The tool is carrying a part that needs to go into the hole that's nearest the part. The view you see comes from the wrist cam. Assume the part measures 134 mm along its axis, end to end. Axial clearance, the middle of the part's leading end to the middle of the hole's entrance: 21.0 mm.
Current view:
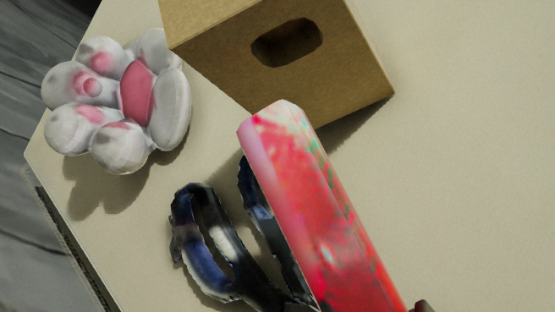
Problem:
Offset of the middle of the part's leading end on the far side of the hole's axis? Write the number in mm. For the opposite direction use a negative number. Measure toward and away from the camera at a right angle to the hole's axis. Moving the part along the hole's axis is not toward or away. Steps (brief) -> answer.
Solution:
Leading end at (265, 112), hole at (287, 44)
Gap along the axis ≈ 21.0 mm
Pushed straight in, it lands at (249, 59)
Its miss has a component of 3.9 px to the far side
Scale that way ≈ 1.77 px/mm
Offset = 3.9 / 1.77 = 2.2 mm
Answer: 2.2
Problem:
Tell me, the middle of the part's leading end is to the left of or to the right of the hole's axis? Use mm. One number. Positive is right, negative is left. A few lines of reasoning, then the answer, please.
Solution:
Leading end at (265, 112), hole at (287, 44)
Gap along the axis ≈ 21.0 mm
Pushed straight in, it lands at (249, 59)
Its miss has a component of 40.5 px left
Scale that way ≈ 3.01 px/mm
Offset = 40.5 / 3.01 = 13.5 mm
Answer: -13.5
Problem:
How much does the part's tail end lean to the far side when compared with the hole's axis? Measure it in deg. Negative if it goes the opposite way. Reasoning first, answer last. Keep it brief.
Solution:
If it were straight, the part would be seen about 61° from end-on
It's seen about 69° from end-on
Its tail end leans 69 - 61 = 8° to the far side, so its leading end points to the near side
Answer: 8
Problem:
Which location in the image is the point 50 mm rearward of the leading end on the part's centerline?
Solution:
(336, 254)
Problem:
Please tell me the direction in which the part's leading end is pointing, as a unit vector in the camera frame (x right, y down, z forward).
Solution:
[-0.43, -0.87, 0.25]
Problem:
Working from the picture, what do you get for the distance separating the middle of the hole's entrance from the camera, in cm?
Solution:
18.2 cm
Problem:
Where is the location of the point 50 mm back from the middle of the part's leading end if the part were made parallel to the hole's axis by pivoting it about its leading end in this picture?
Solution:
(307, 262)
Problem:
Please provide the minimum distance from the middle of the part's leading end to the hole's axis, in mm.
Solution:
13.7 mm
